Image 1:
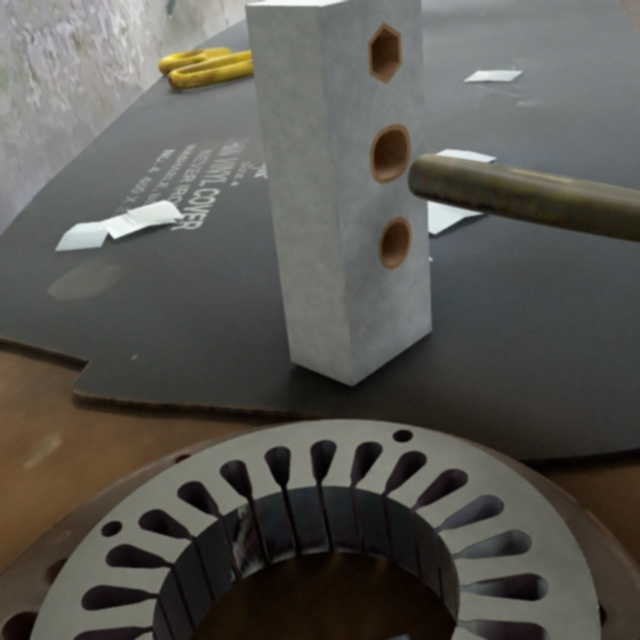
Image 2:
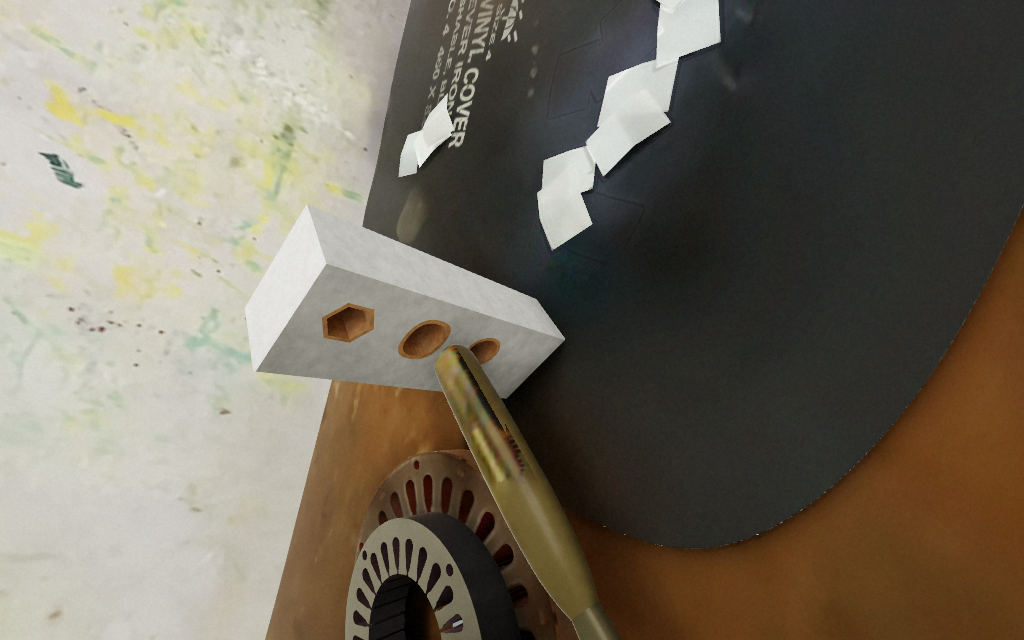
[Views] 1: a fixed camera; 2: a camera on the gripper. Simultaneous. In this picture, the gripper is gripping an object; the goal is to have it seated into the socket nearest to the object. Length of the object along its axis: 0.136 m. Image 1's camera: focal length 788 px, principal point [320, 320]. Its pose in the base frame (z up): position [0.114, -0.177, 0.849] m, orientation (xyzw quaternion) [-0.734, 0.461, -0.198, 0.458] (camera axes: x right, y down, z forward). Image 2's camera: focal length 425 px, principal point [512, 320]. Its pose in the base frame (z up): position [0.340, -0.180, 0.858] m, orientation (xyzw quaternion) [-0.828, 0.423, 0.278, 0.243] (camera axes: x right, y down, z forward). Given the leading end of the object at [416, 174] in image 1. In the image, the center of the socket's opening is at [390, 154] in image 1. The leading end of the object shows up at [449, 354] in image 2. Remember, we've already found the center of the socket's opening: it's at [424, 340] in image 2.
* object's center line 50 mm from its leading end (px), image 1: [603, 210]
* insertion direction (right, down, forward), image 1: [-0.73, -0.26, 0.63]
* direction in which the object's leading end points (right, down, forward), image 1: [-0.74, -0.27, 0.62]
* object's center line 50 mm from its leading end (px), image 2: [531, 509]
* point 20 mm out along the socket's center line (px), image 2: [448, 392]
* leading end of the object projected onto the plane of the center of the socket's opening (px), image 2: [441, 338]
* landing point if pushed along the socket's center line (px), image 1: [396, 171]

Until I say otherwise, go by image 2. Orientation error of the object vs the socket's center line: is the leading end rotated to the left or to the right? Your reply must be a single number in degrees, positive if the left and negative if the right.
1

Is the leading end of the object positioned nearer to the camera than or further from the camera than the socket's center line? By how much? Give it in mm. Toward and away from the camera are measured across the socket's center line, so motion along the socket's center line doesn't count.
further, 3 mm

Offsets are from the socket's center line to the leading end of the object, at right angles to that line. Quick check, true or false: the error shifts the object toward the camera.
False

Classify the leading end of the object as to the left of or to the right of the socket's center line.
right

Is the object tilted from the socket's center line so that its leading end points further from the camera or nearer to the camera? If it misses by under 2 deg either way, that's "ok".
ok

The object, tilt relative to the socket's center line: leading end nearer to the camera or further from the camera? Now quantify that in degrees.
nearer, 1 deg

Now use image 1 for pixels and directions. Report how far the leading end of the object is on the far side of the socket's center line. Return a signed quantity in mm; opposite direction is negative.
4

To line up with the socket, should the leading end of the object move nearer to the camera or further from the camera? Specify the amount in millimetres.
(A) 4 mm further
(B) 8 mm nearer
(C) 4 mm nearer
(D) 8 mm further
C
